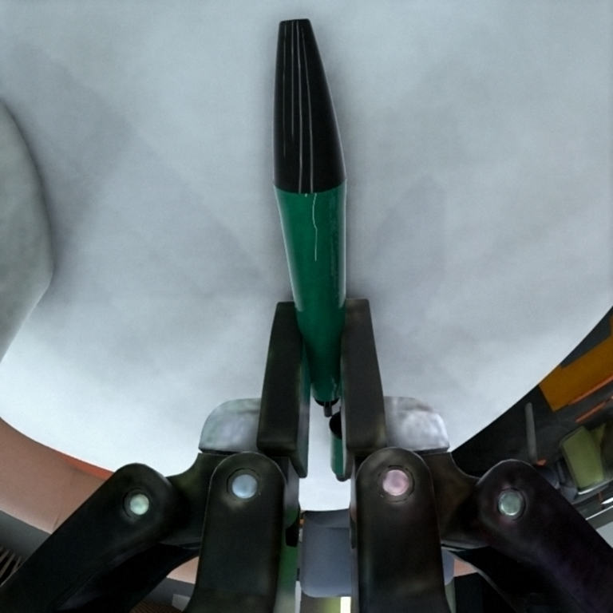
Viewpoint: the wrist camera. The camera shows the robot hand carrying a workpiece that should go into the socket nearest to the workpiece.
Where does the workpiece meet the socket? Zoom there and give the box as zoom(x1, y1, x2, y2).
zoom(270, 370, 380, 480)
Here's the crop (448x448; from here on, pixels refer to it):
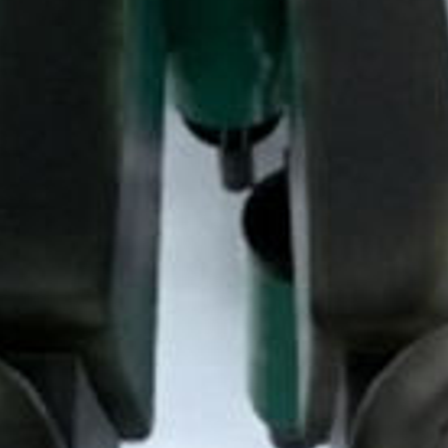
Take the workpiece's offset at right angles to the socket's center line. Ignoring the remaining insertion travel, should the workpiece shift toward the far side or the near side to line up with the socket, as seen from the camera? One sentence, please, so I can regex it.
It should shift toward the near side.
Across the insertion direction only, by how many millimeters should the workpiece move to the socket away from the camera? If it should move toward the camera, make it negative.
-3 mm
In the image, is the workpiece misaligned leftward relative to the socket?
Yes
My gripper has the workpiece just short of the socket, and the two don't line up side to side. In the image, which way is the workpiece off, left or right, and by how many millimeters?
Left, 6 mm
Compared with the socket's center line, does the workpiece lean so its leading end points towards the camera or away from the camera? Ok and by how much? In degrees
Away, 10°
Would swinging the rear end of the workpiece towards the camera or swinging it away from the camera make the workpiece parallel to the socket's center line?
Away
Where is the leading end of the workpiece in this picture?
(237, 177)
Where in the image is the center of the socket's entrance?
(305, 217)
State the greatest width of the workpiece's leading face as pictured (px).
37 px
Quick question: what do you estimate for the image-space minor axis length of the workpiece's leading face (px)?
33 px
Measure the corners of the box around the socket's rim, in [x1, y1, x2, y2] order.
[256, 176, 354, 259]
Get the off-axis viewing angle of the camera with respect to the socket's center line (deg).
30°
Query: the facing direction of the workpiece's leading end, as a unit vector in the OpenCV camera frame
[0.08, 0.66, 0.75]
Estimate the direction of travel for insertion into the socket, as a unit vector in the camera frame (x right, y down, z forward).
[0.08, 0.77, 0.63]
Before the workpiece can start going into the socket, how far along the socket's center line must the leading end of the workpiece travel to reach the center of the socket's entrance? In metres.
0.003 m
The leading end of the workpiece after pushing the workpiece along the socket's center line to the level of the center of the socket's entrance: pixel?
(238, 192)
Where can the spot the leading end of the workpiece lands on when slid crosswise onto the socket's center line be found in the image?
(305, 202)
